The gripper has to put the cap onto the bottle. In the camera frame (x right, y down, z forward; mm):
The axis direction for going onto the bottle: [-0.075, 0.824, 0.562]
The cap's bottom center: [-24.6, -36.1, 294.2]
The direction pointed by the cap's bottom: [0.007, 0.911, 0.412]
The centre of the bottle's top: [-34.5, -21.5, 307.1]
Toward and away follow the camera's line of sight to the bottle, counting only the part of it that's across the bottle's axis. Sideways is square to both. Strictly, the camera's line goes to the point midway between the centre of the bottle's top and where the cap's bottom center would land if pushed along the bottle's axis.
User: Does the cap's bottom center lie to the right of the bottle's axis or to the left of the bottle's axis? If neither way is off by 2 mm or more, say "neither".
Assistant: Right

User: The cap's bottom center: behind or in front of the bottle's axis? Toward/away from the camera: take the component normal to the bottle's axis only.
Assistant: In front

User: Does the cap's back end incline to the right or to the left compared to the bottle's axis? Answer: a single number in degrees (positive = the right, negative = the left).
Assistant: -4

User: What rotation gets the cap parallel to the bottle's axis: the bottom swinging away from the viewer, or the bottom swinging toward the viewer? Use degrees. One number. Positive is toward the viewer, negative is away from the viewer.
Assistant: -10
